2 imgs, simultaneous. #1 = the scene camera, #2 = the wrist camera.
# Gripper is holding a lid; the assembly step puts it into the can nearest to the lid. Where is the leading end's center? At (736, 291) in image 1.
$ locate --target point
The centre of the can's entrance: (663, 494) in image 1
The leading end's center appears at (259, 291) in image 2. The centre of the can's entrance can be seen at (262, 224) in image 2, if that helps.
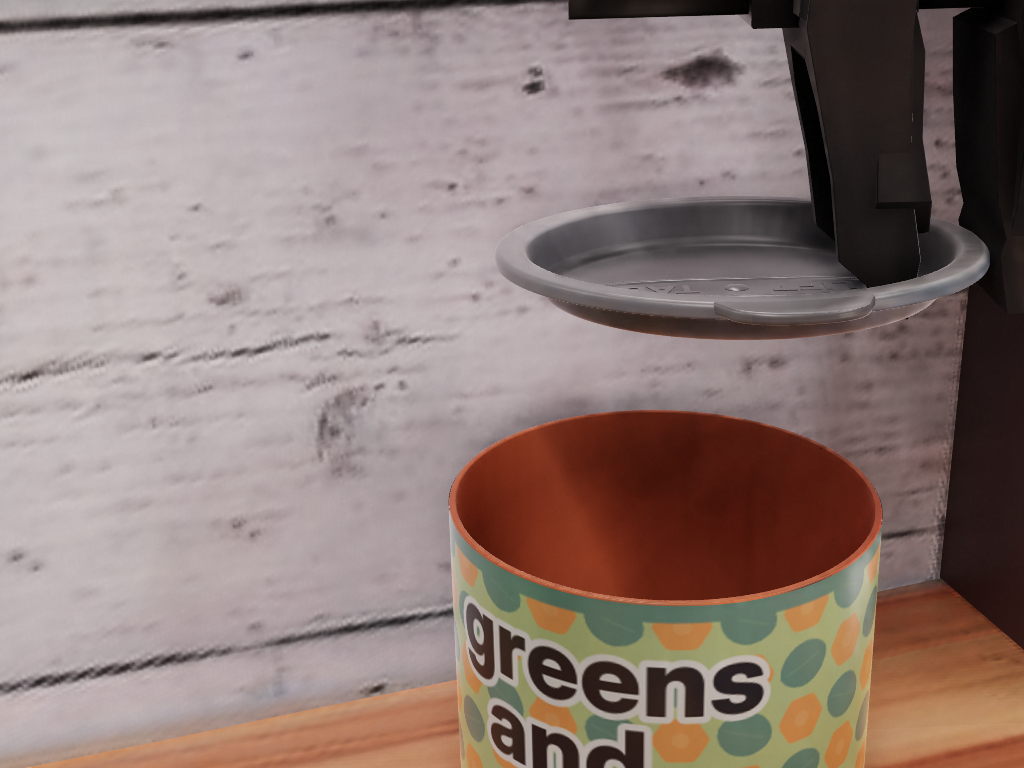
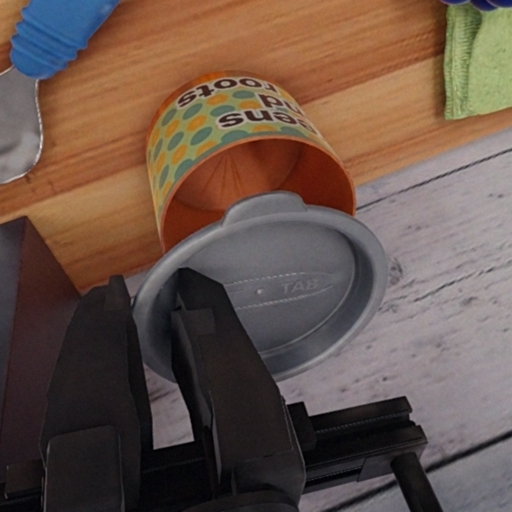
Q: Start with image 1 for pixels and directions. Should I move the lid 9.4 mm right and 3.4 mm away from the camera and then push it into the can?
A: No. That move goes the wrong way. Swing the lid's tail end 5° toward the camera, pivoting on its leading end. Shift the lid 9.4 mm left and 3.4 mm away from the camera. Then guide it straight in.

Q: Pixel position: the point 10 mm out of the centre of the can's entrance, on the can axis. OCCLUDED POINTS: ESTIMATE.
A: (664, 432)

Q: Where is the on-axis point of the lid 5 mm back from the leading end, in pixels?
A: (737, 255)

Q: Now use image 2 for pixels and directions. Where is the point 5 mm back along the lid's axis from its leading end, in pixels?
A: (264, 306)

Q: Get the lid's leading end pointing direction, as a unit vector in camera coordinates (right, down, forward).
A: [-0.27, -0.58, 0.77]

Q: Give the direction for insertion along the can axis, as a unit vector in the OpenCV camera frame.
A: [-0.27, -0.51, 0.82]

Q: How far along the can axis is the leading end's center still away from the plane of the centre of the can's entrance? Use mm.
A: 33.0 mm

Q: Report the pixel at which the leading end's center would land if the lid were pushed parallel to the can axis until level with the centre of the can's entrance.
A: (234, 216)

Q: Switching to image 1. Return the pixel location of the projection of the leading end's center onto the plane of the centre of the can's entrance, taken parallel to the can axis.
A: (727, 507)

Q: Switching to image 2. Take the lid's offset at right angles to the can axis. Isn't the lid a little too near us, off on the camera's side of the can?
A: Yes

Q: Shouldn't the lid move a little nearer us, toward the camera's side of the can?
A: No
